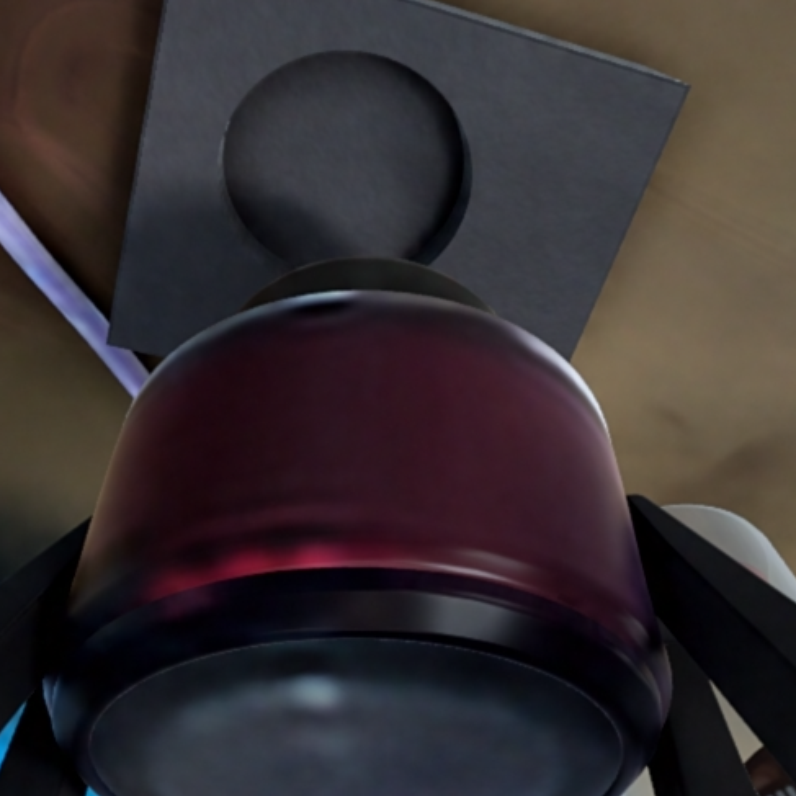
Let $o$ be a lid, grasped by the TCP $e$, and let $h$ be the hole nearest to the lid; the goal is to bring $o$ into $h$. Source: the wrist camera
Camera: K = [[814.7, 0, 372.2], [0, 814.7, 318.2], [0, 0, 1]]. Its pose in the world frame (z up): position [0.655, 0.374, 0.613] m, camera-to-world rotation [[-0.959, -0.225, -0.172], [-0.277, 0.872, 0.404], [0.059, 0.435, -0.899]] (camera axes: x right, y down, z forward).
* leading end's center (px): (368, 362)
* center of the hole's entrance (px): (346, 180)
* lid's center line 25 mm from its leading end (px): (365, 479)
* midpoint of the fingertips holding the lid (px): (366, 537)
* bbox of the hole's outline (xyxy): [217, 50, 471, 295]
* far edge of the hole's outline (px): (358, 296)
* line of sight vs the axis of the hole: 16°
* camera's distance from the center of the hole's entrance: 16.5 cm
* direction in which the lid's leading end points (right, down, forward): [0.01, -0.64, 0.77]
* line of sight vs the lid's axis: 43°
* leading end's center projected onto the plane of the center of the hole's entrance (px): (358, 274)

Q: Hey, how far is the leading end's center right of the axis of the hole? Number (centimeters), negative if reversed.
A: 0.05

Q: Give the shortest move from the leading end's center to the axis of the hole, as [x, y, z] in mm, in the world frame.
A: [7.9, -18.9, 0.0]

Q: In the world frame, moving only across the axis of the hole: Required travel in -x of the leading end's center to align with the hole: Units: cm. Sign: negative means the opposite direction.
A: -0.79

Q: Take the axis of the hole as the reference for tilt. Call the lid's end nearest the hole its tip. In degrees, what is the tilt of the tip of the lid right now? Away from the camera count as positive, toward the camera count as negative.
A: -13°

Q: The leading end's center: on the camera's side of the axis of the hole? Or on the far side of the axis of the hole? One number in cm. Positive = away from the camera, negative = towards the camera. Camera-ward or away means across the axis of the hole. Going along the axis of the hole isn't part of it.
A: 2.05

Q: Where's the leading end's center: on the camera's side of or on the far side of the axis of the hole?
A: far side

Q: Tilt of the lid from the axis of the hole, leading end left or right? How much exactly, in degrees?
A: 5° right

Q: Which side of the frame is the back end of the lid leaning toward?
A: Left

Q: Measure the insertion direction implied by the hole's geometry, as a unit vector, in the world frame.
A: [0.00, 0.00, -1.00]

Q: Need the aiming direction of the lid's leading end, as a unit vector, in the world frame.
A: [0.00, -0.25, -0.97]

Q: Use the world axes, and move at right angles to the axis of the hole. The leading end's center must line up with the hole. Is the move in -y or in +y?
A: -y
